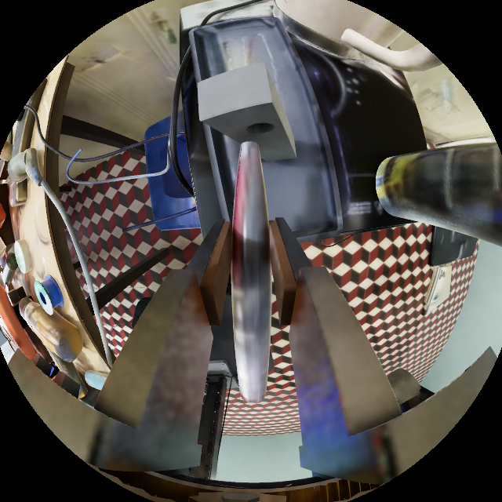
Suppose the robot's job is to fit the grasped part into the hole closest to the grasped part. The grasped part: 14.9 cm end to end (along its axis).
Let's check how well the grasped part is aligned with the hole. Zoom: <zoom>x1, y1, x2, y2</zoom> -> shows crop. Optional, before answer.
<zoom>170, 110, 300, 240</zoom>
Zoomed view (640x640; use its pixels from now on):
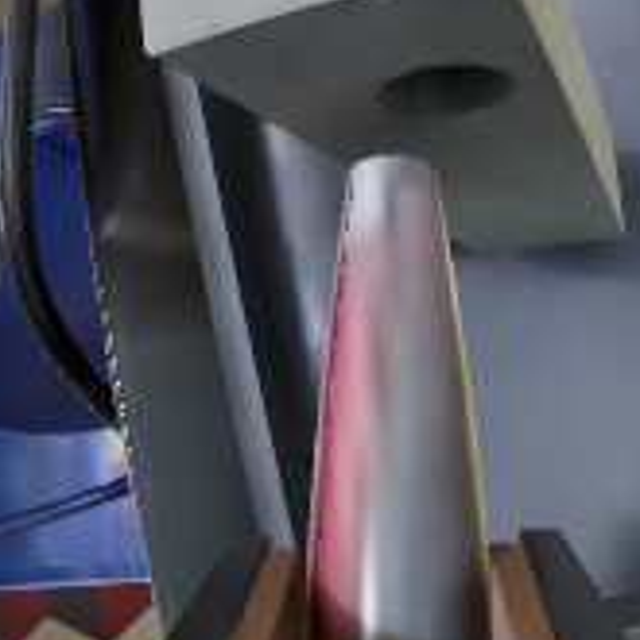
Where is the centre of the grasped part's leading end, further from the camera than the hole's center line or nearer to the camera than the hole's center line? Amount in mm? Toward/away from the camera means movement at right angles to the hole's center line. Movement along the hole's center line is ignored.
6.8 mm further
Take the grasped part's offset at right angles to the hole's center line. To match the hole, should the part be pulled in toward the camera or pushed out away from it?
Pulled in
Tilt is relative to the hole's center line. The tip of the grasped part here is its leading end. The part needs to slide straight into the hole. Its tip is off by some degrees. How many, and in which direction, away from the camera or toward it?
5.2 degrees, away from the camera.
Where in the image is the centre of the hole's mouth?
[444, 91]
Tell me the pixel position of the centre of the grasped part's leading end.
[392, 171]
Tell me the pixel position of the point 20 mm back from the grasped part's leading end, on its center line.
[395, 379]
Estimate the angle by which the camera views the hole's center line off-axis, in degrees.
68.7
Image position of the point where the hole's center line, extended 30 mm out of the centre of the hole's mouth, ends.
[485, 429]
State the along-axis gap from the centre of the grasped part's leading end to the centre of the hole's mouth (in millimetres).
4.9
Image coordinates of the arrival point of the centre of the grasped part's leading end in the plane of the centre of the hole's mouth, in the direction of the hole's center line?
[386, 123]
